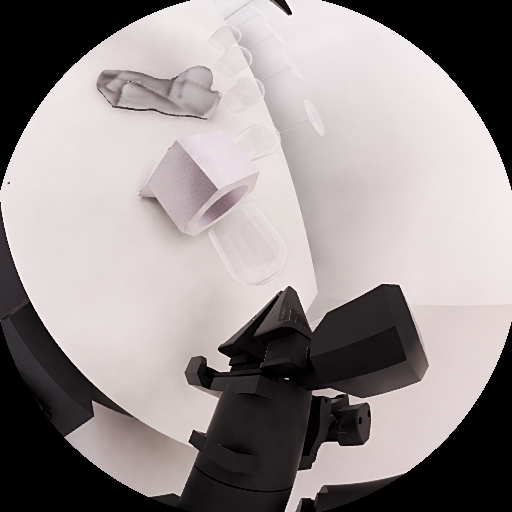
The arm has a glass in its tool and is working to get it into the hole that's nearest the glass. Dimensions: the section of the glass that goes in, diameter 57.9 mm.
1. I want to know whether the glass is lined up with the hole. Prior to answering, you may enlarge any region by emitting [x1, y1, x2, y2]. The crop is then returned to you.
[150, 160, 340, 350]
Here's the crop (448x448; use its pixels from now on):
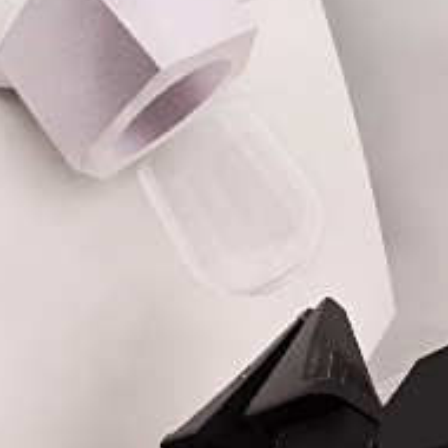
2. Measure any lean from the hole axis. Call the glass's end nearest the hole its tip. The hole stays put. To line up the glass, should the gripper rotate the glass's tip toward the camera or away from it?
Rotate the tip 12.3° toward the camera.
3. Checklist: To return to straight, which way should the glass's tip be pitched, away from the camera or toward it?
The tip should be pitched 12.3° toward the camera.
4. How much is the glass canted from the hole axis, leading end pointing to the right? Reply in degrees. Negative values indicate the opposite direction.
5.7
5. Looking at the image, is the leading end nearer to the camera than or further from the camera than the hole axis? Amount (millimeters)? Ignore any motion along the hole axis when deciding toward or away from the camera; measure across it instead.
Unclear from this view: probably between 6.0 mm nearer and 11.0 mm further. A closer look or another angle would help.
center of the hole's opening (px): (172, 110)
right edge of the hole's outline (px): (232, 63)
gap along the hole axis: 14.5 mm
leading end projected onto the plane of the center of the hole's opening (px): (173, 115)
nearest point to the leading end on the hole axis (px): (195, 138)
